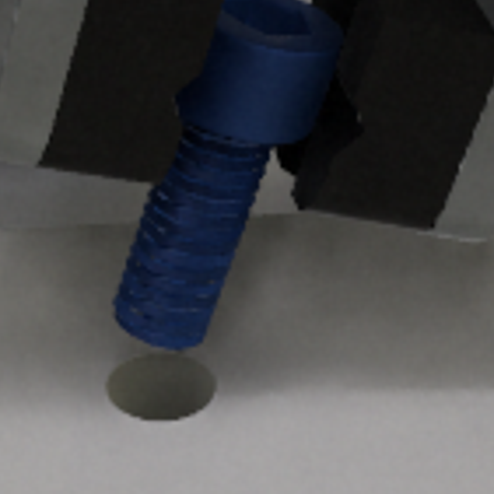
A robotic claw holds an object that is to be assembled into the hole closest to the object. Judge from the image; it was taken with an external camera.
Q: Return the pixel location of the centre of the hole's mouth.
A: (161, 384)

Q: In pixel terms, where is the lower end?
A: (158, 322)

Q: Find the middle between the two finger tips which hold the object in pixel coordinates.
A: (210, 181)

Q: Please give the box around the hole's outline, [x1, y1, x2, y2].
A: [108, 350, 215, 419]

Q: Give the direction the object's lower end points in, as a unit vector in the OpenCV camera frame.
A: [-0.19, 0.79, 0.58]

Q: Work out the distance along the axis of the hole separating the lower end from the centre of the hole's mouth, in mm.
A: 4.6

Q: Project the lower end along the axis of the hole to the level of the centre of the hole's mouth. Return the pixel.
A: (158, 364)

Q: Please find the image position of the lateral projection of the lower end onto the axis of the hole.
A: (161, 342)

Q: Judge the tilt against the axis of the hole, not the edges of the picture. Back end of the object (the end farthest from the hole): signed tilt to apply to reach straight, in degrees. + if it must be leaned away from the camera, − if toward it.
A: -9°

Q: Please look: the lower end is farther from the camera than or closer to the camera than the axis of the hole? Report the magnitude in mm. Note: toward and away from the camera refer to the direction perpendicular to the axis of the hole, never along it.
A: 2.6 mm farther

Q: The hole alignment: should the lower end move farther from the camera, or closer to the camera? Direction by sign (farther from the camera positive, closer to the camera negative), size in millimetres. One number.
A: -2.6

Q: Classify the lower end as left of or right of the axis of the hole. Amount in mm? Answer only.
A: 0.2 mm left

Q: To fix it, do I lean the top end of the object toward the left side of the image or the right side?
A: Left side

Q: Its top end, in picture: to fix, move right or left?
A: left

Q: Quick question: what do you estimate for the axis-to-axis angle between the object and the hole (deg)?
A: 19
